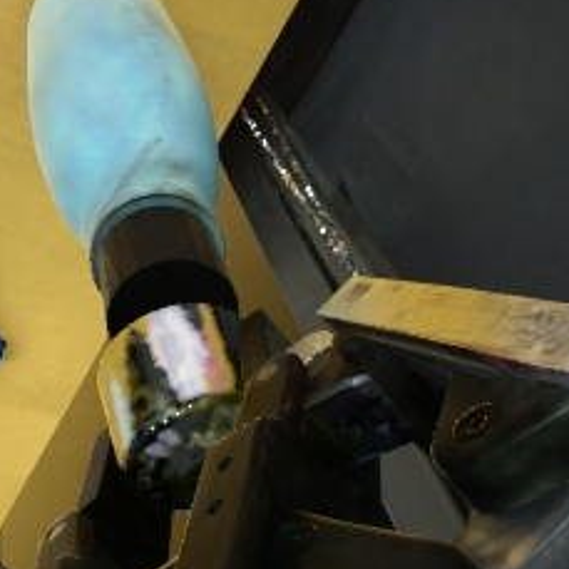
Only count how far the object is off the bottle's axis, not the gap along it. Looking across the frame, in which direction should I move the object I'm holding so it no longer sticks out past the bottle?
To the right.
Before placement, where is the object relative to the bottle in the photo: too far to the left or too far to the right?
It's too far to the left.
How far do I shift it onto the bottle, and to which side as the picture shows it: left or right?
2 mm to the right
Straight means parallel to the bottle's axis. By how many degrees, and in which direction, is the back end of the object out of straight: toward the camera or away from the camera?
8.5°, away from the camera
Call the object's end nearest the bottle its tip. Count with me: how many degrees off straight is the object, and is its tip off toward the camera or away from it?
8.5 degrees, toward the camera.
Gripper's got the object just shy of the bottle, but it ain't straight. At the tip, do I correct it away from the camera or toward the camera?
Away
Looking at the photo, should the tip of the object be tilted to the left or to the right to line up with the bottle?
To the right.
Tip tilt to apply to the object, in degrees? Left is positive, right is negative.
-4.0°
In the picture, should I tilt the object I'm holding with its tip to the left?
No
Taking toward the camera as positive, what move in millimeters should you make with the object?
4 mm
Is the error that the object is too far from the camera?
Yes
